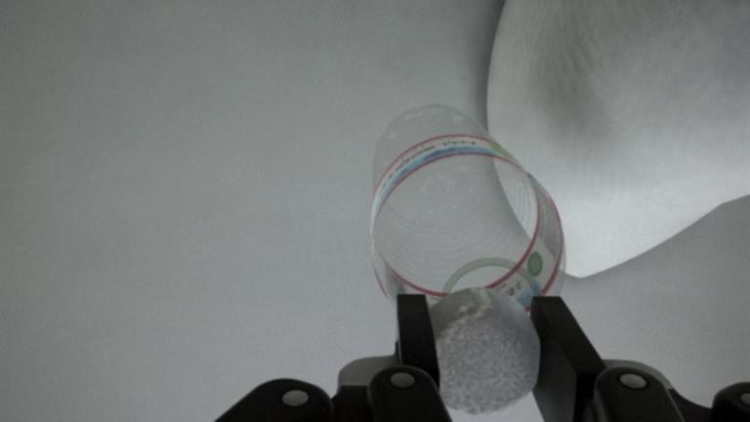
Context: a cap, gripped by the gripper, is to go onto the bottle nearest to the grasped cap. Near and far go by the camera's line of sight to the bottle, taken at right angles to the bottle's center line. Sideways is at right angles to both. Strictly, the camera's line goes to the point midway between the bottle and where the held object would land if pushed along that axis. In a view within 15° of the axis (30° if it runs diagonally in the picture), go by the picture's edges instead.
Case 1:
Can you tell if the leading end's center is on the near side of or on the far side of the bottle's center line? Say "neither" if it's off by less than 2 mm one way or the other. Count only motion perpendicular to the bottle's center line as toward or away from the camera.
near side
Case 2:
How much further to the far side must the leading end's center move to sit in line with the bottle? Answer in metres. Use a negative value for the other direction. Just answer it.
0.003
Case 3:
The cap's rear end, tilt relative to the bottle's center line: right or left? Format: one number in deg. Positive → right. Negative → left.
1
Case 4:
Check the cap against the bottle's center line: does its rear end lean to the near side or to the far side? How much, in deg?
1 deg to the near side
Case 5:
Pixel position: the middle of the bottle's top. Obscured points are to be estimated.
[497, 323]
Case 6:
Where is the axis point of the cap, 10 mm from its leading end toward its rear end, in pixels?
[482, 361]
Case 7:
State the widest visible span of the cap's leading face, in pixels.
118
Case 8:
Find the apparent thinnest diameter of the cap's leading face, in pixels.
106
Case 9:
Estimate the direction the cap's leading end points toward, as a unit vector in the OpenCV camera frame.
[-0.01, -0.27, 0.96]
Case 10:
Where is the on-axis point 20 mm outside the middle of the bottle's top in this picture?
[513, 362]
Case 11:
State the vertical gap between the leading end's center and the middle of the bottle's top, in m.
0.010
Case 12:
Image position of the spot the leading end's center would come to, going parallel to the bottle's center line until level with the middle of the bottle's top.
[469, 322]
